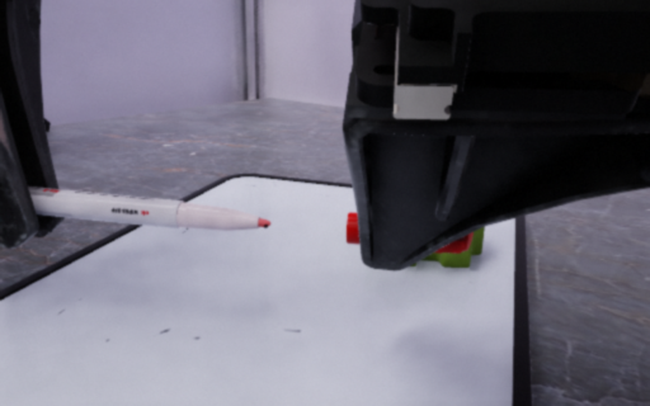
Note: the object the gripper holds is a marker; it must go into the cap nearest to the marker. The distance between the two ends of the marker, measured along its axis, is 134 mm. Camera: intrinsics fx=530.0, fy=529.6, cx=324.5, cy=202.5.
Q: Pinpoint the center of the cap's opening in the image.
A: (348, 228)
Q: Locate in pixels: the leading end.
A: (270, 224)
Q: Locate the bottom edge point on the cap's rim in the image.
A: (347, 241)
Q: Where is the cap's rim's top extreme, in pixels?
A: (348, 214)
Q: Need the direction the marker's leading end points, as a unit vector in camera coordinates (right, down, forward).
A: [0.99, 0.09, -0.11]
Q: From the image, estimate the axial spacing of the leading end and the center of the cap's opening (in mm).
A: 27.8
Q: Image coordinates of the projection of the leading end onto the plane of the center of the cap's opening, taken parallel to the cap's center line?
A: (349, 228)
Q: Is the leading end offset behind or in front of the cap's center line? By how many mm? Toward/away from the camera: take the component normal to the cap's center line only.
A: Unclear from this view: somewhere between 8.0 mm in front and 11.0 mm behind. A closer look or another angle would help.
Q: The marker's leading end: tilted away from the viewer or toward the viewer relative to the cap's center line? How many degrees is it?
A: 2° away
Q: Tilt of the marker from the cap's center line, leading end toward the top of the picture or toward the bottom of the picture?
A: Down
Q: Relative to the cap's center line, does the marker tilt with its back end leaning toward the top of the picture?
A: Yes
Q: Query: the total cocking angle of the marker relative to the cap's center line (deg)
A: 3
